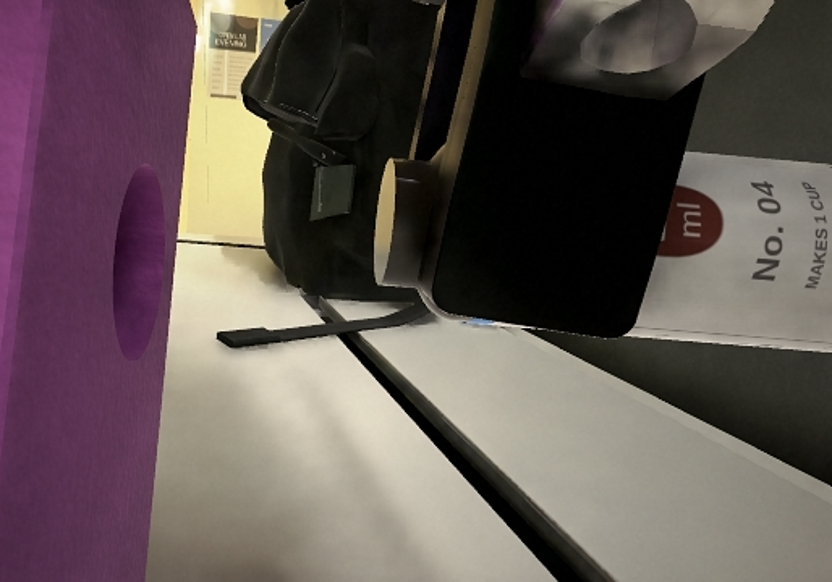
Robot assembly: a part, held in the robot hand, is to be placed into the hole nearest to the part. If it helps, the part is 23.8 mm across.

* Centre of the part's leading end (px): [383, 222]
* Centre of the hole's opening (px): [142, 263]
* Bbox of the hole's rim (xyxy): [112, 164, 164, 362]
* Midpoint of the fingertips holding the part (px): [485, 291]
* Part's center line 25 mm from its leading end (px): [577, 238]
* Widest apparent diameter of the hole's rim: 199 px
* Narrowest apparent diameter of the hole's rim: 50 px
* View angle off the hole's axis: 76.1°
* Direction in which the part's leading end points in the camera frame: [-1.00, -0.08, -0.03]
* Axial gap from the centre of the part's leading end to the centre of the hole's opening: 32.8 mm
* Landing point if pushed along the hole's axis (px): [123, 200]
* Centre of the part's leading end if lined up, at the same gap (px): [367, 281]
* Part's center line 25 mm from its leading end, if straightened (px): [576, 238]

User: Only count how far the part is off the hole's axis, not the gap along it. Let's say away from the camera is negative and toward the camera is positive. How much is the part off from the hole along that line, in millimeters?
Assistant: +11.6 mm

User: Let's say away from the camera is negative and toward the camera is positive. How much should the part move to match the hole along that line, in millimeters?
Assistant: -11.6 mm

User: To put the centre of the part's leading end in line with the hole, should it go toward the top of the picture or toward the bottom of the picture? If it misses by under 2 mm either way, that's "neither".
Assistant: Down

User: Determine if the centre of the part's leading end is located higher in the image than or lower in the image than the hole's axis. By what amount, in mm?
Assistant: 8.2 mm higher
